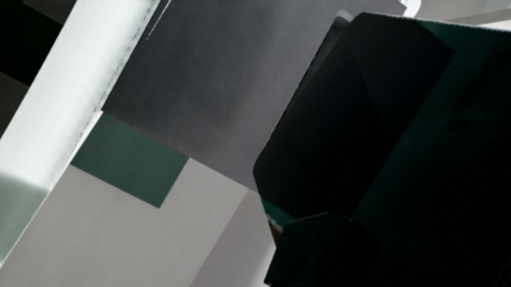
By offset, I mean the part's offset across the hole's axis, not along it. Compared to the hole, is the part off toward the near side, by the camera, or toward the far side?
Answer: Toward the near side, 11.7 mm.
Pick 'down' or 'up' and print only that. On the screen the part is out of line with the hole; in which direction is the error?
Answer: down
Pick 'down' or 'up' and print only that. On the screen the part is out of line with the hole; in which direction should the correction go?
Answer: up
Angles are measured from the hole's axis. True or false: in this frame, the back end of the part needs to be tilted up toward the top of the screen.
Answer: True
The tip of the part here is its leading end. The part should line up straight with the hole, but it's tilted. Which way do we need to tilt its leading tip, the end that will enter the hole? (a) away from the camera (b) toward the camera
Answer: b
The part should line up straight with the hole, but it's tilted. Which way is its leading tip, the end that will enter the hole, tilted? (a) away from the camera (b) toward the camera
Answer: a
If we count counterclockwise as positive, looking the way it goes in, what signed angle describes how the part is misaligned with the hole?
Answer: -2°
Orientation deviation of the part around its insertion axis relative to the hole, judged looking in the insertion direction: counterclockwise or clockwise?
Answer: clockwise
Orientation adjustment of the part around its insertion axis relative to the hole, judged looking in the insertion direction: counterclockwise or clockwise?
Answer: counterclockwise
